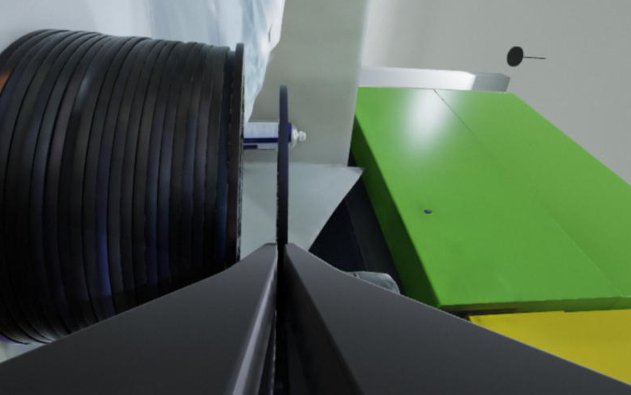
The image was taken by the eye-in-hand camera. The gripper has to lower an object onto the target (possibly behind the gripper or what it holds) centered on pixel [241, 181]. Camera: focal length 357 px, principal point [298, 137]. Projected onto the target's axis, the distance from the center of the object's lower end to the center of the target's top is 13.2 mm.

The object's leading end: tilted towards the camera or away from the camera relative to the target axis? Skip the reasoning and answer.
away
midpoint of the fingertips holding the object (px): [279, 267]
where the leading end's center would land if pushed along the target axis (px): [240, 222]
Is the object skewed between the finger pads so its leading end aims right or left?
left
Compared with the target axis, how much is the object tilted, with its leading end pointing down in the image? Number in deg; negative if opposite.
-1
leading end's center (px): [276, 221]
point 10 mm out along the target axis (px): [268, 181]
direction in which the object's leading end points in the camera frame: [-1.00, -0.02, -0.06]
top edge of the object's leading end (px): [279, 90]
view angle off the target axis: 89°
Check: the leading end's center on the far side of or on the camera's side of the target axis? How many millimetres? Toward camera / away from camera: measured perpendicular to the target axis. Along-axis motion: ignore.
Hard to tell from this view: somewhere between 17.0 mm to the camera's side and 11.0 mm to the far side. I'd look again from closer, or from another side.
